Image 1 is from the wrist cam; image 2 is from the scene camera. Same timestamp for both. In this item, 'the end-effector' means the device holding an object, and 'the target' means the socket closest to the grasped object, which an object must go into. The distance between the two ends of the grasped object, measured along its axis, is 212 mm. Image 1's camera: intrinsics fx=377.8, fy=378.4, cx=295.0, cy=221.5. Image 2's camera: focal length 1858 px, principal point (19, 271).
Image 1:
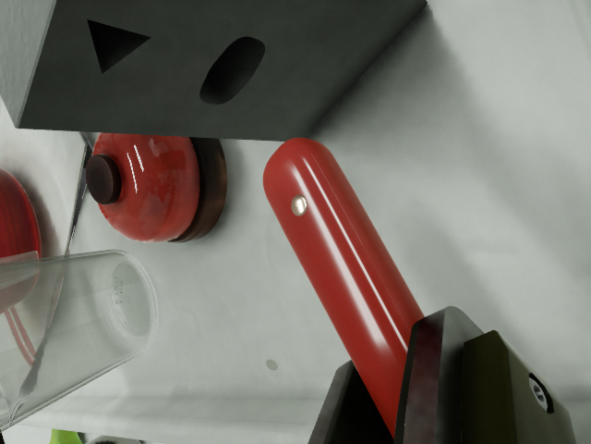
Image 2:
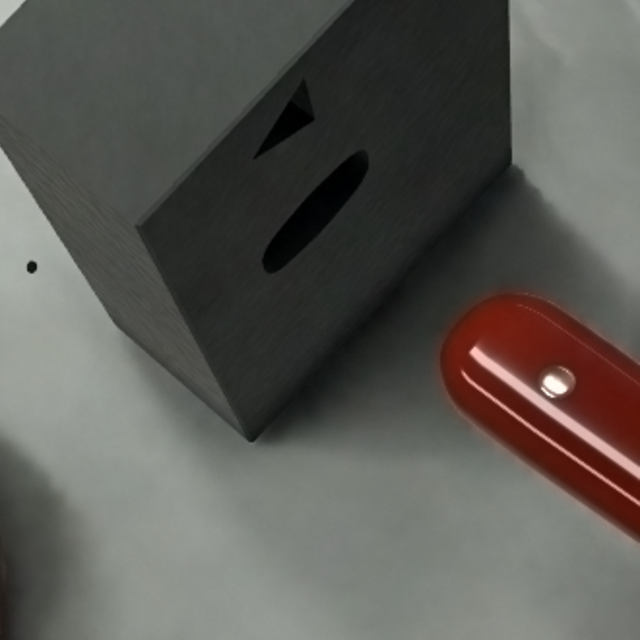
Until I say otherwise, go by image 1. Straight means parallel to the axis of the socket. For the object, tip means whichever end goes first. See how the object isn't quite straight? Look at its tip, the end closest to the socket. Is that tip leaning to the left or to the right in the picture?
Right
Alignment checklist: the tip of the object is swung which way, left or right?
right
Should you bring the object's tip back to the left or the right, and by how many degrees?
The left, 4.6°
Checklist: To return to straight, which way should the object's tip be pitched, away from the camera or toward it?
The tip should be pitched 8.3° toward the camera.
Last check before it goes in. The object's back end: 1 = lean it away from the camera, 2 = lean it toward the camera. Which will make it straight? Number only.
1
